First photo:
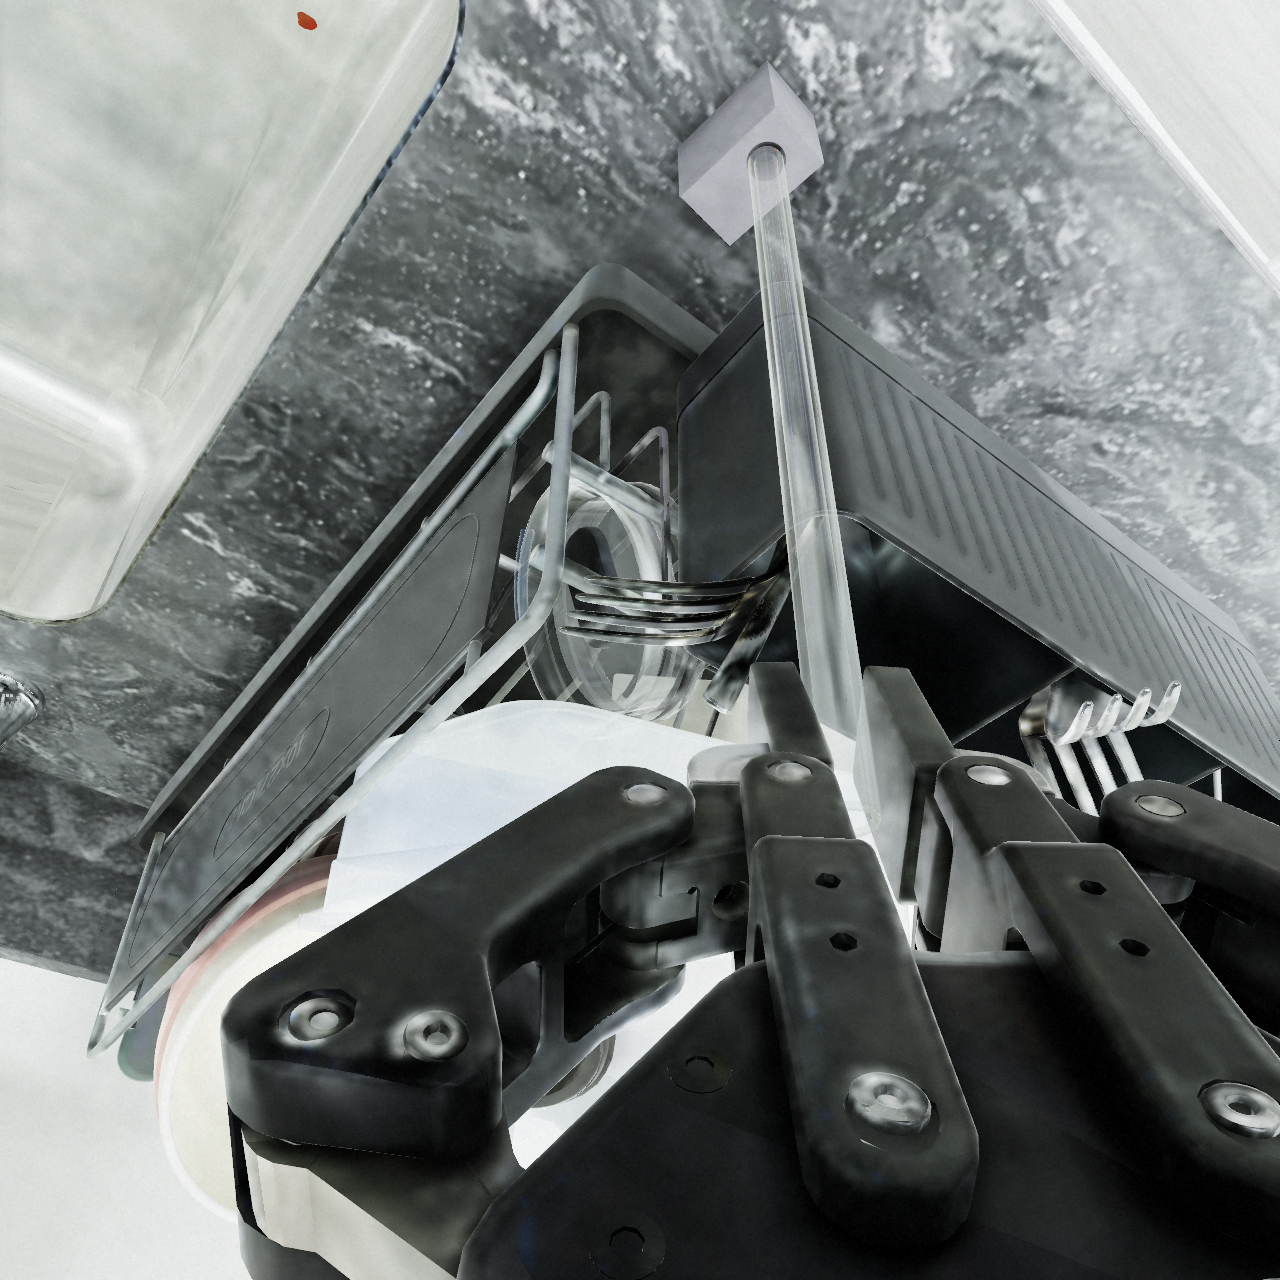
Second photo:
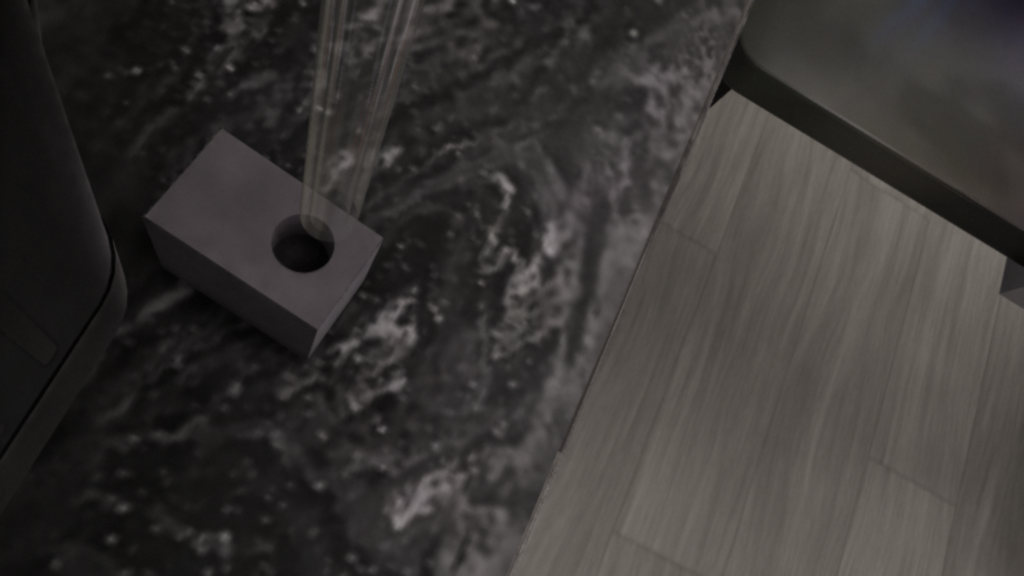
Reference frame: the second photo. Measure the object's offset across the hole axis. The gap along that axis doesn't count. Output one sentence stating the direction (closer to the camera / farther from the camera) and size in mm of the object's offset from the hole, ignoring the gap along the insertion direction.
The object is 2.7 mm farther from the camera.
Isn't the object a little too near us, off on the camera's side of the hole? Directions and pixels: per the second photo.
No
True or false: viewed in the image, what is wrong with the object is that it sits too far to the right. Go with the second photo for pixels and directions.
True
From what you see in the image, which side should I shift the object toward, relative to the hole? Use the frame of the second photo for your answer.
The left
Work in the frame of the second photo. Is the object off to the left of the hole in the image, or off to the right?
It's off to the right.
